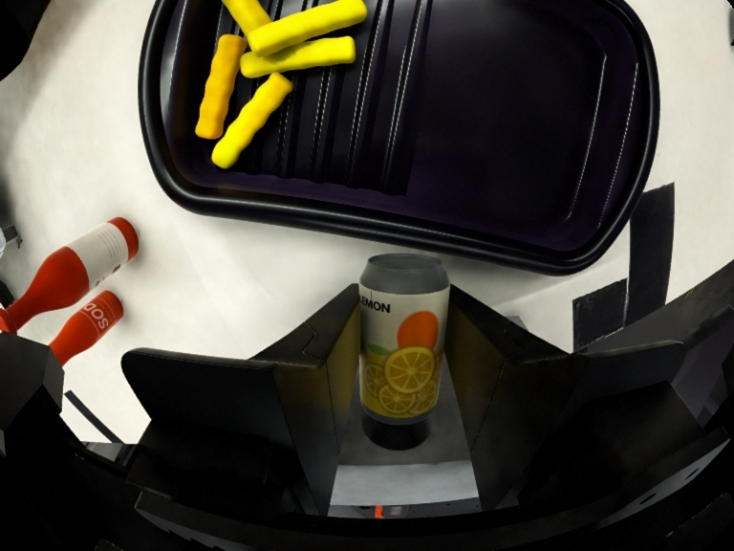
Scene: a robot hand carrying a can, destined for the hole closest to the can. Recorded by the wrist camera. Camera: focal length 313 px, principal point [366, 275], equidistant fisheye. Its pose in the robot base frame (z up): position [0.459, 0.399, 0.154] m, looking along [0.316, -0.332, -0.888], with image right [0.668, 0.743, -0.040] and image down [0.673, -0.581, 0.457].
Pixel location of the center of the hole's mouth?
[397, 420]

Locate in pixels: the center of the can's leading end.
[398, 401]

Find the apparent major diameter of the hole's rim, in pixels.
72 px

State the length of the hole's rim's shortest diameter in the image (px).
56 px

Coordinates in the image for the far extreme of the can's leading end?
[401, 380]

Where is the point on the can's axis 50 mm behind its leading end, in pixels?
[404, 268]

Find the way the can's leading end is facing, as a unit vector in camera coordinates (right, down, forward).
[0.00, 0.97, 0.25]

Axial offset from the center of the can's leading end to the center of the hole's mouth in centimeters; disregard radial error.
1.5 cm

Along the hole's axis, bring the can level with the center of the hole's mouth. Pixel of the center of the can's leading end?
[395, 423]

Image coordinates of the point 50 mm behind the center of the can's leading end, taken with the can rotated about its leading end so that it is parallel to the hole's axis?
[410, 282]

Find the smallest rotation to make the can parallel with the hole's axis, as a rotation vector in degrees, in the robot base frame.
[8, 9, -1]

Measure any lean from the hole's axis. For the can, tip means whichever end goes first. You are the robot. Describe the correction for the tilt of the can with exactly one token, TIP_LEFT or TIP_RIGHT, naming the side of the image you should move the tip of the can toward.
TIP_LEFT

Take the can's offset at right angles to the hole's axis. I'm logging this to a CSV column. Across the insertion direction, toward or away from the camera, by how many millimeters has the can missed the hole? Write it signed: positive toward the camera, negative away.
2

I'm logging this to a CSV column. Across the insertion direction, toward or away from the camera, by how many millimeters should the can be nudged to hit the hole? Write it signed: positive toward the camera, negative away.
-2

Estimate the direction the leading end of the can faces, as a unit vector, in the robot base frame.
[0.73, -0.65, 0.22]

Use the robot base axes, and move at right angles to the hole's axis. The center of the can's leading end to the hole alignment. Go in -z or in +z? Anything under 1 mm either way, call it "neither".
-z

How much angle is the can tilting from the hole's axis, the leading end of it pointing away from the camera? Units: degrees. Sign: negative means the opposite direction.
-12

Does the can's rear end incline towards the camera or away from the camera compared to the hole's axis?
away

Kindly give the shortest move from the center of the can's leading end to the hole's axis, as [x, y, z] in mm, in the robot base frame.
[0.4, 0.5, -1.8]

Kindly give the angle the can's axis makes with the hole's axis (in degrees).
13 degrees
